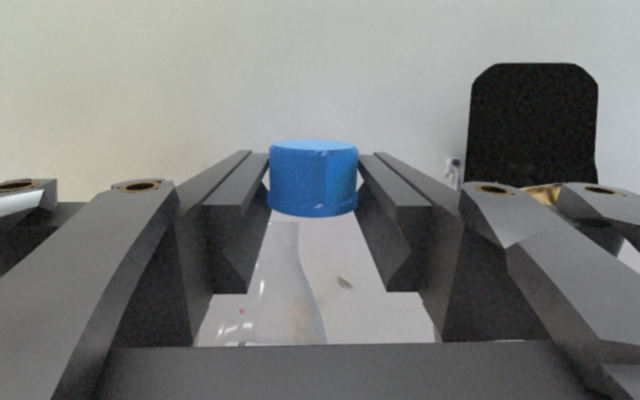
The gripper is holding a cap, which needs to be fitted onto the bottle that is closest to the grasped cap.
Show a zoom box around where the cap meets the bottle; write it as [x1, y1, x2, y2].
[190, 40, 440, 290]
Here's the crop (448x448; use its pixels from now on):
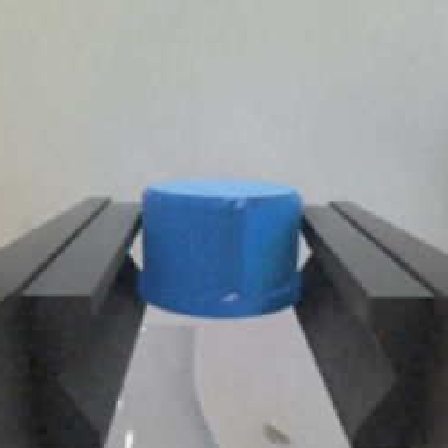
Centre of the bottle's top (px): (135, 323)
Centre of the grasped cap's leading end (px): (220, 289)
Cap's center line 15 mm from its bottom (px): (221, 216)
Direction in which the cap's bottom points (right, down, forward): [-0.03, 0.95, 0.31]
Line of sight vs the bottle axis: 86°
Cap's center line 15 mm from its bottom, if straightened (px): (225, 216)
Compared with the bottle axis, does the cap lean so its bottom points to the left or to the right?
Right
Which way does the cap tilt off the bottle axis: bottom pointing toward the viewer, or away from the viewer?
Away
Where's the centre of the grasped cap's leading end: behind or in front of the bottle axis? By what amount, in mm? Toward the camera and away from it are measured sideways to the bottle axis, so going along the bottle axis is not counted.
Can't tell exactly from this view: somewhere between 10 mm in front and 6 mm behind. I'd look again from closer, or from another side.
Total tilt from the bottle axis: 19°
